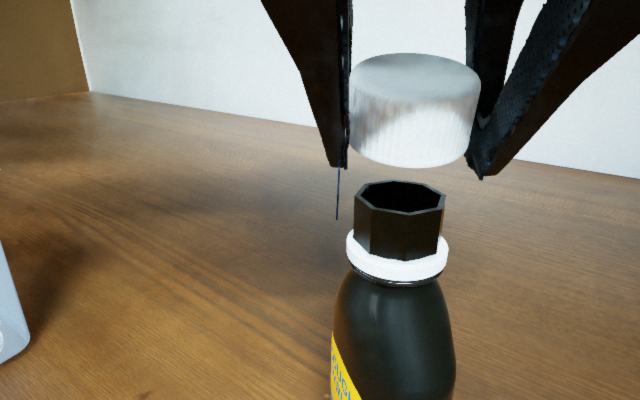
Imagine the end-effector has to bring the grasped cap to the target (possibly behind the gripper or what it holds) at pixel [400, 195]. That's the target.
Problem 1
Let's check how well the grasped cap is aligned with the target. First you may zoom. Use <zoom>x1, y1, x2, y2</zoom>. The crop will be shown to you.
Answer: <zoom>260, 0, 530, 270</zoom>
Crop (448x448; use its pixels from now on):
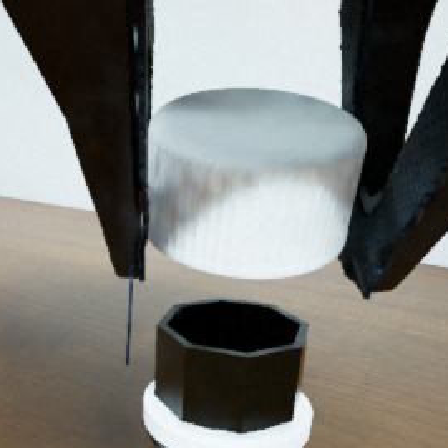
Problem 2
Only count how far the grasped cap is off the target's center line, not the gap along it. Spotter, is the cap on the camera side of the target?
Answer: Yes
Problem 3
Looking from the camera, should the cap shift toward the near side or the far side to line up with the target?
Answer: Far side
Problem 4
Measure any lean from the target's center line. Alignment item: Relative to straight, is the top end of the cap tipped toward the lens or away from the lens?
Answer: The top end is tipped 14° toward the lens.
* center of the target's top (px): [233, 324]
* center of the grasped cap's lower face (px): [241, 225]
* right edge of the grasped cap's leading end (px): [345, 235]
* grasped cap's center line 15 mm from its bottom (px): [255, 129]
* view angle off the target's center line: 68 degrees
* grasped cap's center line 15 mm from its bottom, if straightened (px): [250, 123]
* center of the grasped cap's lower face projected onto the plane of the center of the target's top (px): [232, 328]
